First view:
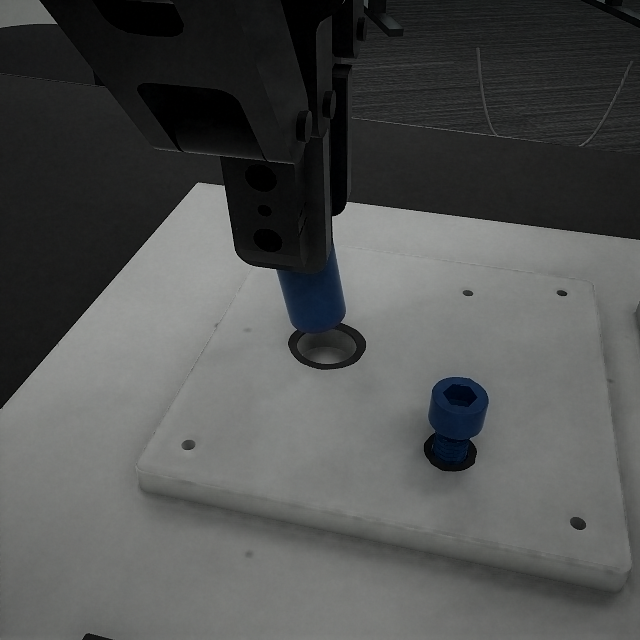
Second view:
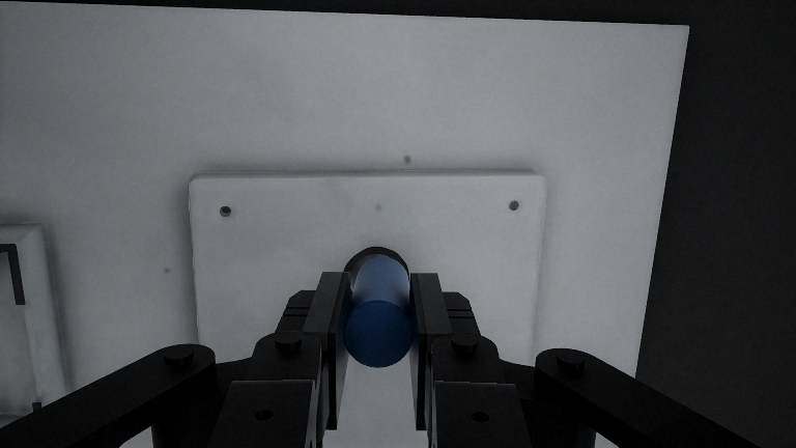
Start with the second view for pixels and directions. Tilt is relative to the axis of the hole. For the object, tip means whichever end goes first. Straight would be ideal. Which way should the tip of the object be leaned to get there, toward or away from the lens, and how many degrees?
Toward the lens, 11.4°

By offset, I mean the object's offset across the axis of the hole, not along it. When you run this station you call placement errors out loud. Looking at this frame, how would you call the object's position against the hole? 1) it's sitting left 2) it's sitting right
2

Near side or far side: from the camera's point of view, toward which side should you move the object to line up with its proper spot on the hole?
Far side

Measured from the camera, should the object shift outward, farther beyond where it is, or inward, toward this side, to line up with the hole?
Outward

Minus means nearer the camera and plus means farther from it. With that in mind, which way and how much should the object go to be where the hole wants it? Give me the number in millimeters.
+2.5 mm

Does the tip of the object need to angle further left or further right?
Further left

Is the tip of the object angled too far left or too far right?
Too far right
